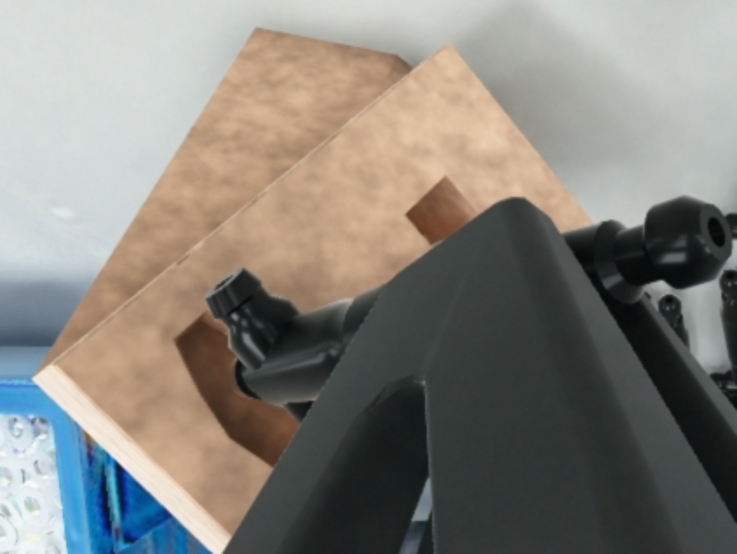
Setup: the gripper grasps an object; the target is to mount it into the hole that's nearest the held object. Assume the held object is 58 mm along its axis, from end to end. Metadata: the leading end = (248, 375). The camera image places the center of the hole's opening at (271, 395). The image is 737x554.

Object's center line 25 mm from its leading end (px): (393, 330)
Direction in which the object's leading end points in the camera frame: [-0.73, 0.30, 0.61]
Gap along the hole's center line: 13.4 mm
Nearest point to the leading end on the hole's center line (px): (309, 390)
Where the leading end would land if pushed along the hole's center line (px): (216, 381)
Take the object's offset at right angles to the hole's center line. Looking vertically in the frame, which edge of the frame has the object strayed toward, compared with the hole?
The top edge
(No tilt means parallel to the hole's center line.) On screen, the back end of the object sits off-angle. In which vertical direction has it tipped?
Up
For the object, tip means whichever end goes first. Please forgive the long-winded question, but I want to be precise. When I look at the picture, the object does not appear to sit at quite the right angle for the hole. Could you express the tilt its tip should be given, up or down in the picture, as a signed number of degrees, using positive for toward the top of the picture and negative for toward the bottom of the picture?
+4°
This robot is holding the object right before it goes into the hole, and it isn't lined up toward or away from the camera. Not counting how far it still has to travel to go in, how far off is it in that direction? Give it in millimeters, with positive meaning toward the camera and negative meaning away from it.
+6.3 mm
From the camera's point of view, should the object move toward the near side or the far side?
Toward the far side.
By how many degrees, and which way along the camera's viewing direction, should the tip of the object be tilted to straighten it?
14° away from the camera
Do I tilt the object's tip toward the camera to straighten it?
No.
